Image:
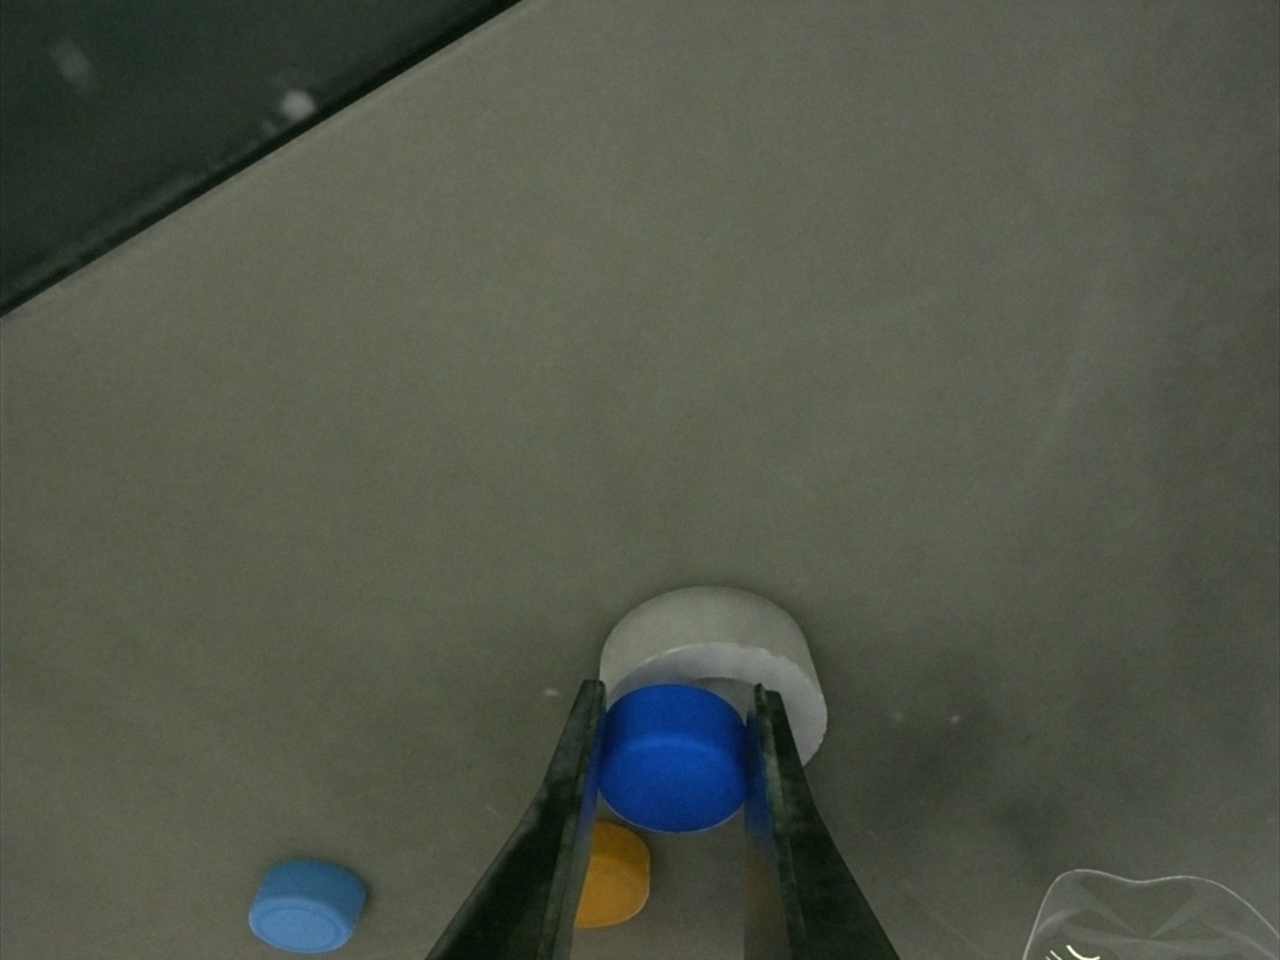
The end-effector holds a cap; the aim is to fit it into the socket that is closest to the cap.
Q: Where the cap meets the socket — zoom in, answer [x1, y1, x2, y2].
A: [480, 530, 870, 920]
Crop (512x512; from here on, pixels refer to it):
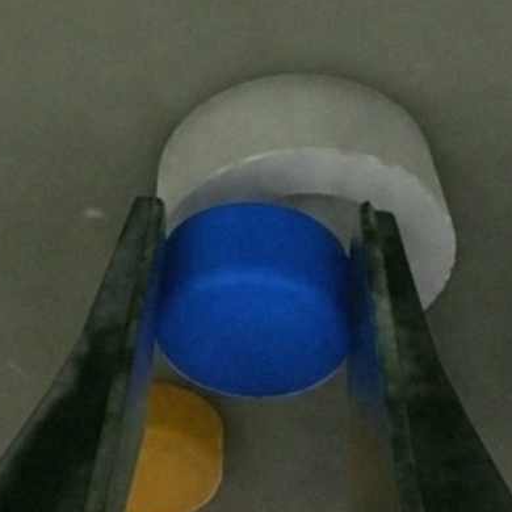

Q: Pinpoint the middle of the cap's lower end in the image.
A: (254, 269)

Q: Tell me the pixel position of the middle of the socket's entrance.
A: (303, 263)

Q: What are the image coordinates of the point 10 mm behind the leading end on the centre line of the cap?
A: (252, 323)

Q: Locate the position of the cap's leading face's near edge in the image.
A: (246, 201)

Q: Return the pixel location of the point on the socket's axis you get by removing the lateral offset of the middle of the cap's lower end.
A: (309, 313)

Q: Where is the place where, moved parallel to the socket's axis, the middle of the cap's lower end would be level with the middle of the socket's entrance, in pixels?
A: (251, 220)

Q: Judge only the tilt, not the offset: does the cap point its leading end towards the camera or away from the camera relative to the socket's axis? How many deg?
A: towards, 1 degree

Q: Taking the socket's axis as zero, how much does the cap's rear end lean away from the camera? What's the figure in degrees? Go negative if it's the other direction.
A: 1

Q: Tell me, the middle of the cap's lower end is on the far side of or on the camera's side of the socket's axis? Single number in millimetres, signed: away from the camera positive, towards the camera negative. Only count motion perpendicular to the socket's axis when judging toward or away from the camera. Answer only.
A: -11.8

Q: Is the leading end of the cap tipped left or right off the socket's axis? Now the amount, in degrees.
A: right, 4 degrees

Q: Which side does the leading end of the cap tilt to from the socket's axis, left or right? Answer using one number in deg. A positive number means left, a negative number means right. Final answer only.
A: -4
